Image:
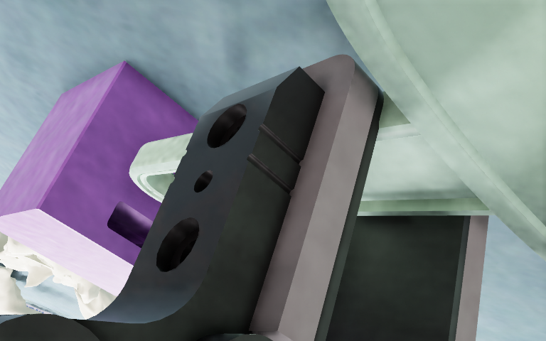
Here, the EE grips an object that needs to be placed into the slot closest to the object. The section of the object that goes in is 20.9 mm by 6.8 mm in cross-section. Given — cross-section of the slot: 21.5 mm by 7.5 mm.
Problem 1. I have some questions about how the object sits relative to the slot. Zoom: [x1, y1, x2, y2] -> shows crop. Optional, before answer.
[20, 41, 320, 341]
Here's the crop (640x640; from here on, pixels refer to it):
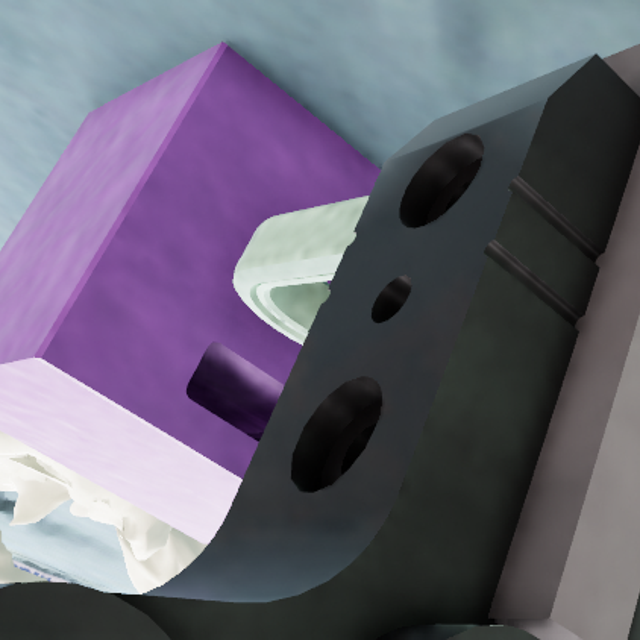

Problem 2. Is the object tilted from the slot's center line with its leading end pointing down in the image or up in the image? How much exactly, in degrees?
up, 4°

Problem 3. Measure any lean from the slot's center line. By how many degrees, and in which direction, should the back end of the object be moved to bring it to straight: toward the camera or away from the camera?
2°, away from the camera

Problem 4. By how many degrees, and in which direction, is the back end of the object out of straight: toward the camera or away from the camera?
2°, toward the camera

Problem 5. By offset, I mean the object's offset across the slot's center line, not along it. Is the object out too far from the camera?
No
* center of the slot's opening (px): [270, 412]
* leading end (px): [286, 301]
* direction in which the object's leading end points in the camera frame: [-0.66, 0.06, 0.75]
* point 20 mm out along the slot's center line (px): [368, 402]
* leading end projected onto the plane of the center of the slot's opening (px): [210, 318]
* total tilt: 4°
